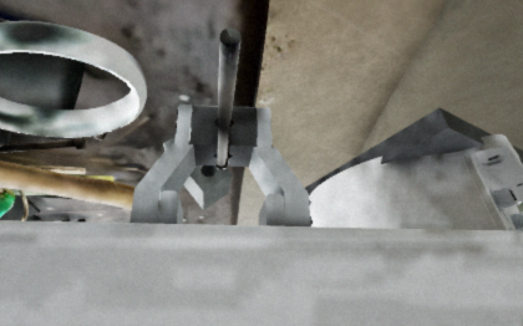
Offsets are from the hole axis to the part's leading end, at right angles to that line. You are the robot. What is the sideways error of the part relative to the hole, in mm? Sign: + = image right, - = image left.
+6.9 mm
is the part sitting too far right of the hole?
yes
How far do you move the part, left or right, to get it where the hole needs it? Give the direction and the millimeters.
6.9 mm left
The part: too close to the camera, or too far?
Too far
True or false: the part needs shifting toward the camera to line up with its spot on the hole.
True
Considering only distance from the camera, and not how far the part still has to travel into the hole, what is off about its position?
It is too far from the camera
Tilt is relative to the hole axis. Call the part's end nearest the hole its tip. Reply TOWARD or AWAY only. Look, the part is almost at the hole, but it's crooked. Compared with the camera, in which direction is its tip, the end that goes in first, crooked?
AWAY
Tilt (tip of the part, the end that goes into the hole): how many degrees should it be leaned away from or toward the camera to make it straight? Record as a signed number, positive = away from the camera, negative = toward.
-17.6°
